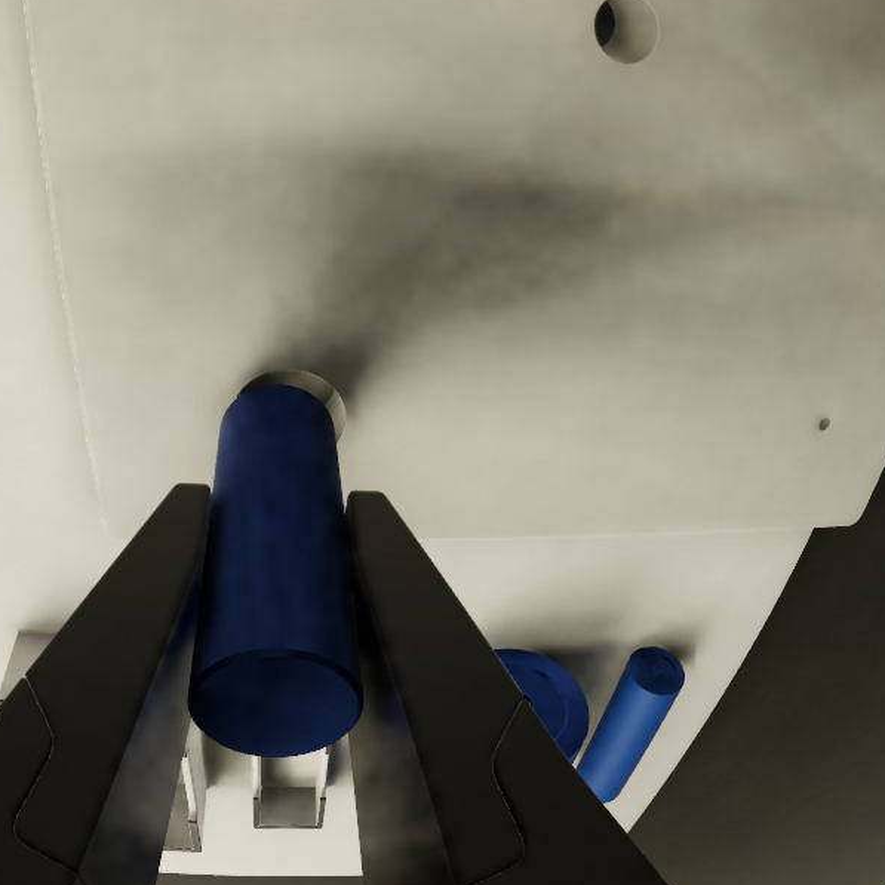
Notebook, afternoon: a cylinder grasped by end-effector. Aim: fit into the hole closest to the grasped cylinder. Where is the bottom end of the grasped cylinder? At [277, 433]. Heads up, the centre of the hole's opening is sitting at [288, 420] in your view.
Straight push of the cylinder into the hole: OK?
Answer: No. Shift the cylinder 1.7 mm to the right. Then push it straight in.
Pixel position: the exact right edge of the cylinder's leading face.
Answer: [334, 432]
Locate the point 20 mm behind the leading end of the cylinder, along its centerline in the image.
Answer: [277, 519]
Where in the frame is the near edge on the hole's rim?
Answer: [287, 369]
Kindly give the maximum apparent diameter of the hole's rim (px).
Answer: 114
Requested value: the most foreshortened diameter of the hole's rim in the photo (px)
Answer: 96
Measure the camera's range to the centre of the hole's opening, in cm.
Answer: 11.2 cm
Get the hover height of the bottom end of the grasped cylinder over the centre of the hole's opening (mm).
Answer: 4.2
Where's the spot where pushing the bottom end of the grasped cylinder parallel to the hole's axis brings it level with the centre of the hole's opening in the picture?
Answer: [277, 418]
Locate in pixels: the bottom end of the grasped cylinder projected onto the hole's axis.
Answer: [288, 435]
